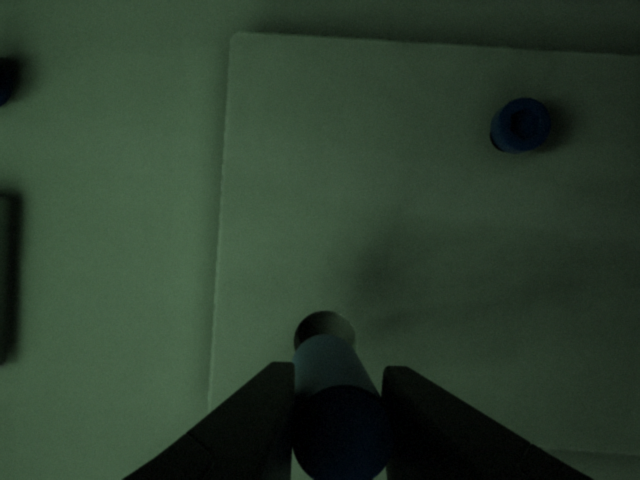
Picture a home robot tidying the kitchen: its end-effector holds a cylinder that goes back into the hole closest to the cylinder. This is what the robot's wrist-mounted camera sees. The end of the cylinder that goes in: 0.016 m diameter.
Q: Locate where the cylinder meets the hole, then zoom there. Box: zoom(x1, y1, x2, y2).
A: zoom(200, 210, 470, 480)
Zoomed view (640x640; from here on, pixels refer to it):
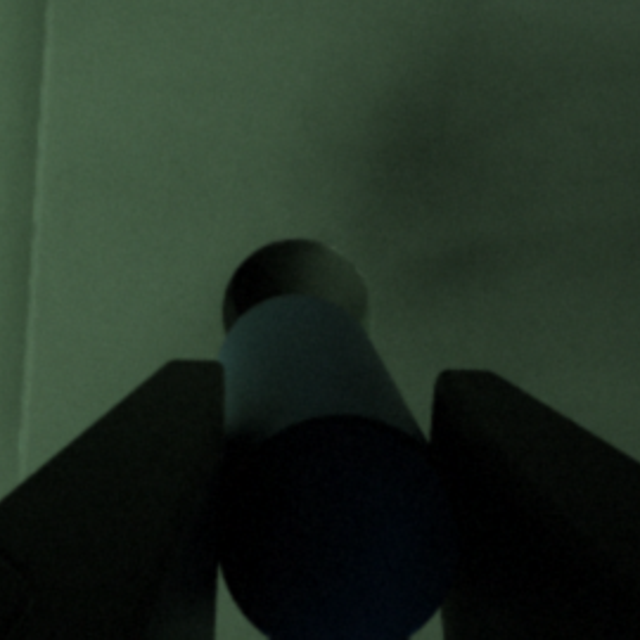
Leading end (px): (296, 373)
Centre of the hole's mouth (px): (297, 312)
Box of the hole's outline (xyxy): [224, 239, 371, 385]
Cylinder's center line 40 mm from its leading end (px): (328, 493)
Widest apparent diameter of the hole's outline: 148 px
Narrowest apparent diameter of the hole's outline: 145 px
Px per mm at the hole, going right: 8.8
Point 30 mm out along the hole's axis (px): (289, 382)
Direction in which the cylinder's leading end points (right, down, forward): [-0.05, 0.00, 1.00]
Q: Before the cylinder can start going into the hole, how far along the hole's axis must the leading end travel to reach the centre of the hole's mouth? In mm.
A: Can't tell exactly when looking along the axis: roughly 17 to 35 mm. A side view would settle it.
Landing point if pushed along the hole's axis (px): (301, 327)
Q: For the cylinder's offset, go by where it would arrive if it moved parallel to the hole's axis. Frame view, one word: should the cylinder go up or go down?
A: up
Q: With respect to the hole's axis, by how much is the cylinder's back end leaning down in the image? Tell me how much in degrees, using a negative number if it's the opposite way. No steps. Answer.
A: -3
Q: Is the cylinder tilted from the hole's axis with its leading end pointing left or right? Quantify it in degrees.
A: Left, 5°
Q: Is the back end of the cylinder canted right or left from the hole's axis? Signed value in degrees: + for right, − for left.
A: 5
